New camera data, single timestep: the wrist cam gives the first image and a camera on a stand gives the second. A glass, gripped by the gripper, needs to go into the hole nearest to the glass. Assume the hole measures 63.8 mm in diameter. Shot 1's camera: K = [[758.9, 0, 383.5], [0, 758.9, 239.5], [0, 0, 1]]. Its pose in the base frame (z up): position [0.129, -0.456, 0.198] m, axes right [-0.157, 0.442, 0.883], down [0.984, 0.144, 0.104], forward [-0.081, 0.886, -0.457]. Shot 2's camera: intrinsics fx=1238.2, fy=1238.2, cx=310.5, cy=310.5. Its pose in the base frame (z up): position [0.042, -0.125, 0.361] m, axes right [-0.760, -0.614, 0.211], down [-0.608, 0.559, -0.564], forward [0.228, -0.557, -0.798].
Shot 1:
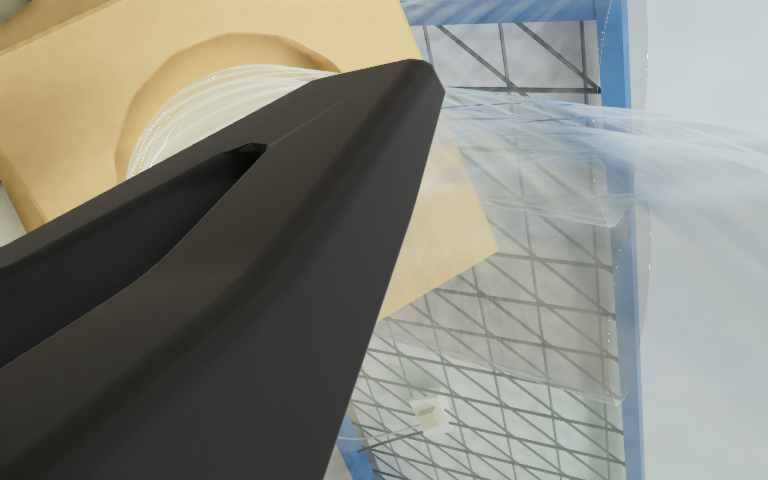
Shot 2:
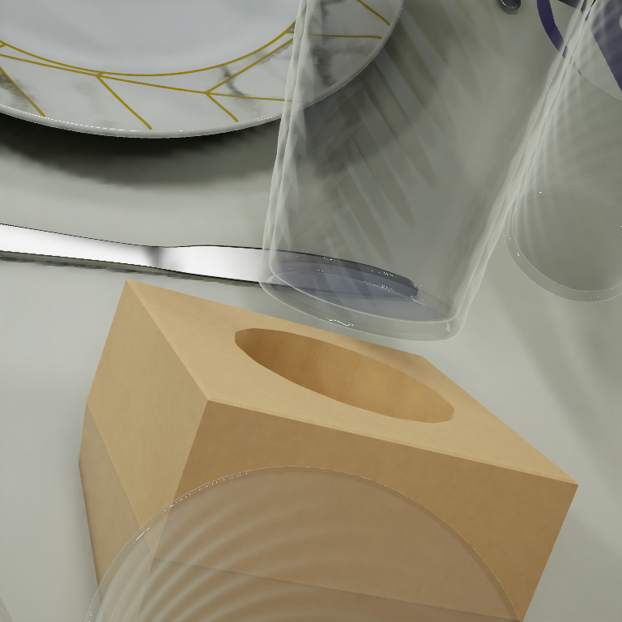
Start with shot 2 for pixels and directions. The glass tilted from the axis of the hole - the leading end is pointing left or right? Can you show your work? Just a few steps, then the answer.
Leading end at (358, 304)
50 mm back along its center line: (407, 125)
If it were straight, that would be at (422, 129)
The difference has a component of 15.4 px left
At about 3.8 px/mm, that's 15.4 / 3.8 = 4.1 mm
Its rear end leans asin(4.1 / 50) = 5° that way, so its leading end points right
So: Right
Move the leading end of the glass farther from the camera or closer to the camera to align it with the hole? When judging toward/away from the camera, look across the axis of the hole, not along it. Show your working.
Shot 2: leading end at (358, 304), hole at (344, 373)
Shot 1: leading end at (259, 195), hole at (253, 168)
Let g be the gap along the axis, d the offset away from shot 2's camera, and s the offset to the right in shot 2
s ≈ -2.8 mm
In shot 2 it looks 18.7 mm out along the axis: 0.98 g + 0.22 d = 18.7
In shot 1 it looks 5.0 mm out along the axis: 0.24 g - 0.69 d - 0.69 s = 5.0
Solving: g = 18.6 mm, d = 2.0 mm
So: Closer
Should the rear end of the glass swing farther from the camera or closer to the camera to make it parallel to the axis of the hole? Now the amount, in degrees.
4° farther
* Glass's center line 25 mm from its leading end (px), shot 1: (293, 231)
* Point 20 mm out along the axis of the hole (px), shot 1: (270, 183)
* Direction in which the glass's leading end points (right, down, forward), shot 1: [-0.40, -0.33, 0.86]
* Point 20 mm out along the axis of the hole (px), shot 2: (369, 305)
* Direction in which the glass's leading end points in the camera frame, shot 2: [-0.24, 0.94, 0.25]
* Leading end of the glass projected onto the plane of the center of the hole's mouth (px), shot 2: (335, 368)
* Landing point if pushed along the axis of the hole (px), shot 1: (245, 179)
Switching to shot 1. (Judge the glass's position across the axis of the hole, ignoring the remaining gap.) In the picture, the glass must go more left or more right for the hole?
More right
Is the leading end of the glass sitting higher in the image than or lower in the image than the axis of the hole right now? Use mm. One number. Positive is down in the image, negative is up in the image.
2.8
